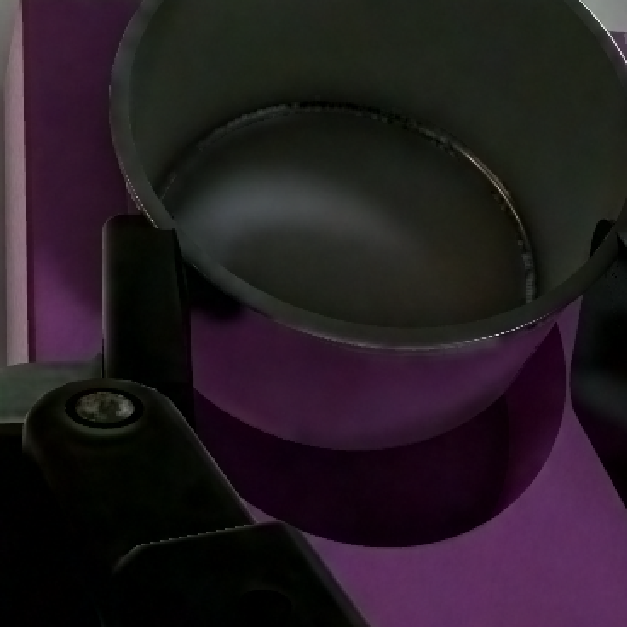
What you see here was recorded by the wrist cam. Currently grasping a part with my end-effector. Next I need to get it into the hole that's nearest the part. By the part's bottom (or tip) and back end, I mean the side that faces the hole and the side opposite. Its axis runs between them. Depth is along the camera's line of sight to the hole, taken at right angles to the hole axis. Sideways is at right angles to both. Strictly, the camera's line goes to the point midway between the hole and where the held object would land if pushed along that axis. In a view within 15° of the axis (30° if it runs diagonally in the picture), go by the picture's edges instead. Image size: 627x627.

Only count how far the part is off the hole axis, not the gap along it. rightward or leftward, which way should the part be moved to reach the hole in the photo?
rightward
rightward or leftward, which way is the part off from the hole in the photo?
leftward
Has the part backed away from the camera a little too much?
Yes
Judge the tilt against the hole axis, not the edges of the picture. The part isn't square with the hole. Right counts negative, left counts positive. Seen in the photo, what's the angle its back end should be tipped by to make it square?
-8°
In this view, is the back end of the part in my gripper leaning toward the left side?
Yes
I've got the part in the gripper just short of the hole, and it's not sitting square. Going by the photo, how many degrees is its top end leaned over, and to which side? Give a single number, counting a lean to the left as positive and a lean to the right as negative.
8°
